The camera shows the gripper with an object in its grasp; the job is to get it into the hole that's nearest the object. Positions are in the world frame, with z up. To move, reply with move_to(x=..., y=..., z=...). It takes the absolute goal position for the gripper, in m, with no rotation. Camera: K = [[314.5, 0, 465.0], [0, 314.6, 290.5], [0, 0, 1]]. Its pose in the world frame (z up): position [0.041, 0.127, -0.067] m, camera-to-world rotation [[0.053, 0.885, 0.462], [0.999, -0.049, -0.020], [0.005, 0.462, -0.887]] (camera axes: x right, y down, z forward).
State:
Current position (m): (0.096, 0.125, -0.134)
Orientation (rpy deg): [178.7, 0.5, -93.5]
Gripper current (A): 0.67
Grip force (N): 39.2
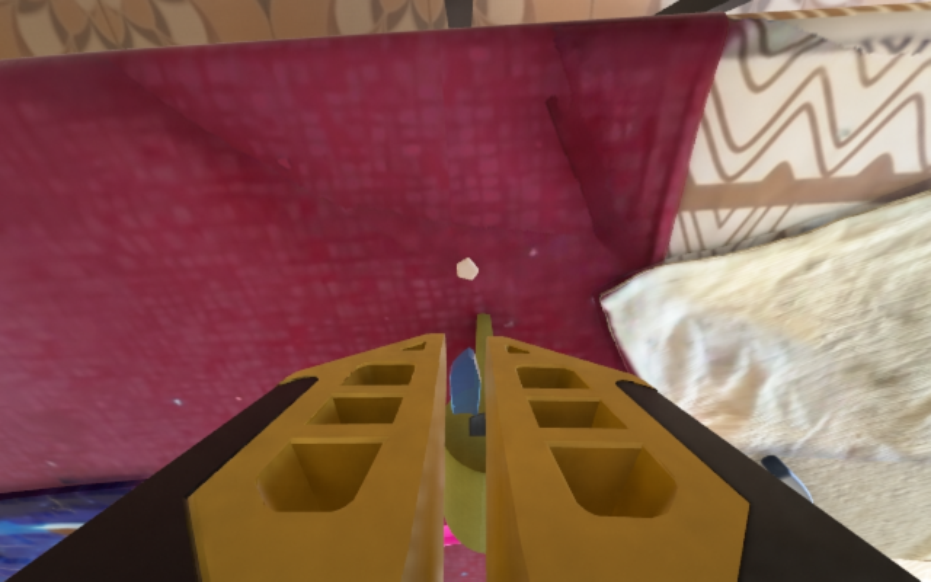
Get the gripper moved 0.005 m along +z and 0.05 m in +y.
move_to(x=0.096, y=0.175, z=-0.129)
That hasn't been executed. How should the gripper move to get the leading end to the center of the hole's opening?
move_to(x=0.102, y=0.133, z=-0.133)
